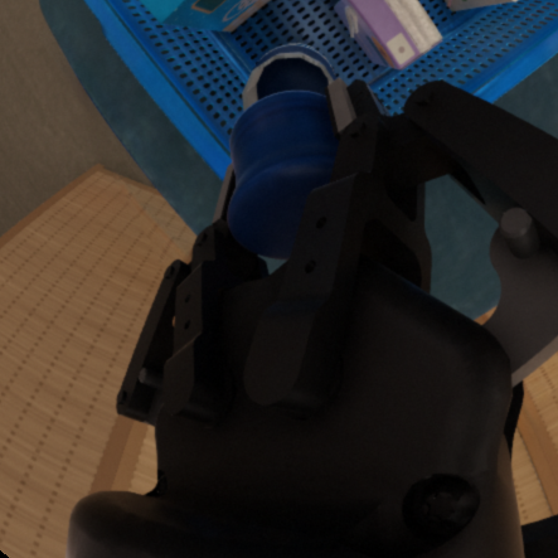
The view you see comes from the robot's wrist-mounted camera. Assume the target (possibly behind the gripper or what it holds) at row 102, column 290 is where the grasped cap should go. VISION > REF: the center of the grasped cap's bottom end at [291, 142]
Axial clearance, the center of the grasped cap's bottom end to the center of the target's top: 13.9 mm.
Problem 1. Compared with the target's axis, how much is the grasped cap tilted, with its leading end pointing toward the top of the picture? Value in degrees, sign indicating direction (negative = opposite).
+24
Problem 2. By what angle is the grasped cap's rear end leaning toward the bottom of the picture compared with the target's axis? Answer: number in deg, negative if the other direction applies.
+24
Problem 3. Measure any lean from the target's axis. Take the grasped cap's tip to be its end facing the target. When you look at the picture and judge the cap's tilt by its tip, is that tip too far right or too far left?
The tip is too far left.
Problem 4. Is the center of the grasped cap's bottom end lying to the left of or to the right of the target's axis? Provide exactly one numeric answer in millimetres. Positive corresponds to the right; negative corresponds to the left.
+0.6
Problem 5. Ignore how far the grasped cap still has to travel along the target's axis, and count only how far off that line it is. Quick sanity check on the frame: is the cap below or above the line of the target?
Below
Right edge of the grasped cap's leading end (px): [350, 136]
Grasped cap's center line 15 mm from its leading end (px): [297, 170]
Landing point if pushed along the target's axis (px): [292, 133]
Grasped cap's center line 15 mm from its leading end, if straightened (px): [289, 155]
